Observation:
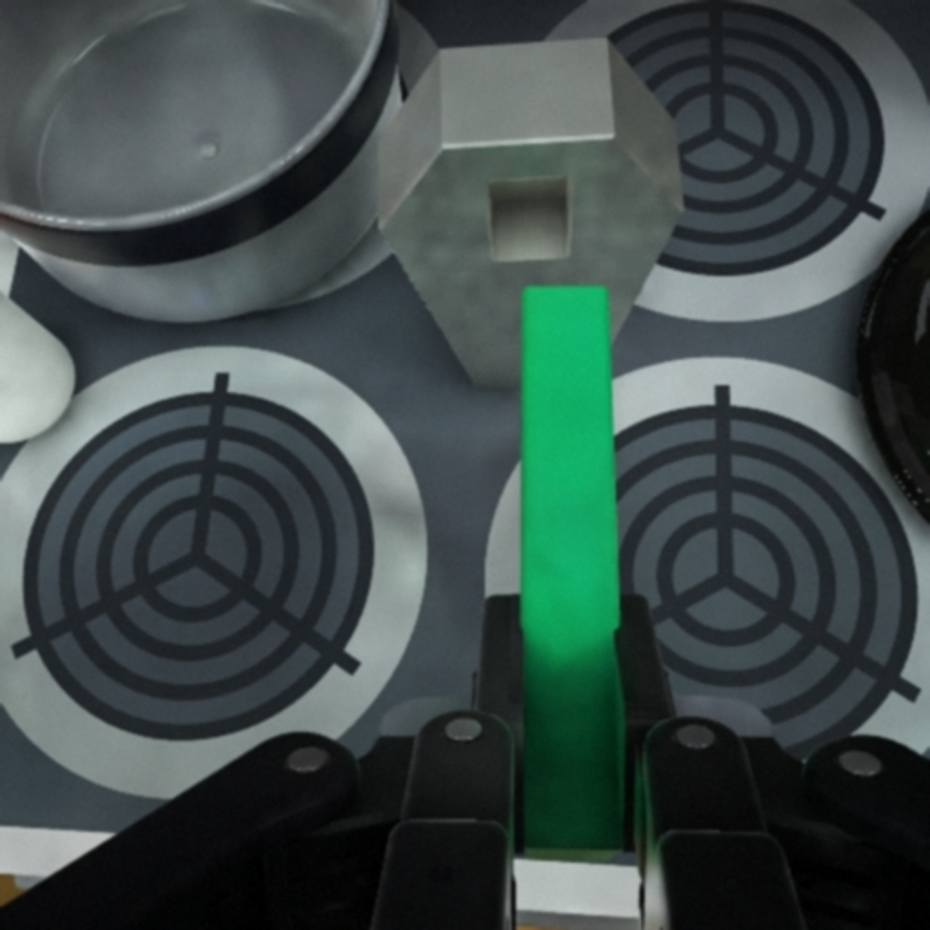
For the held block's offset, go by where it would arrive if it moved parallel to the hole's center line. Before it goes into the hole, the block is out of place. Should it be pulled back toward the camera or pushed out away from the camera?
Pushed out

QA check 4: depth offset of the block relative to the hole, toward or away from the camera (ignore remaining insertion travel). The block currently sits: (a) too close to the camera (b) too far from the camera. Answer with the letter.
a

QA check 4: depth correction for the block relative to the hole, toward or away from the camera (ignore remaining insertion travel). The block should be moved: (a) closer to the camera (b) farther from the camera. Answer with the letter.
b

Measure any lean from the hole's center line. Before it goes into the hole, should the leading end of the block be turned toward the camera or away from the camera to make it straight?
toward

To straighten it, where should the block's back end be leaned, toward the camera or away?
It should be leaned away from the camera.

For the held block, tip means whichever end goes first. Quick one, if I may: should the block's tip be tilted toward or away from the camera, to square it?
Toward

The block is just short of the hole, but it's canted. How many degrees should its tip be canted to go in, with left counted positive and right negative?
+2°

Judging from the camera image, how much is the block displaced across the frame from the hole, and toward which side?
5 mm toward the right

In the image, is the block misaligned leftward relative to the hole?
No
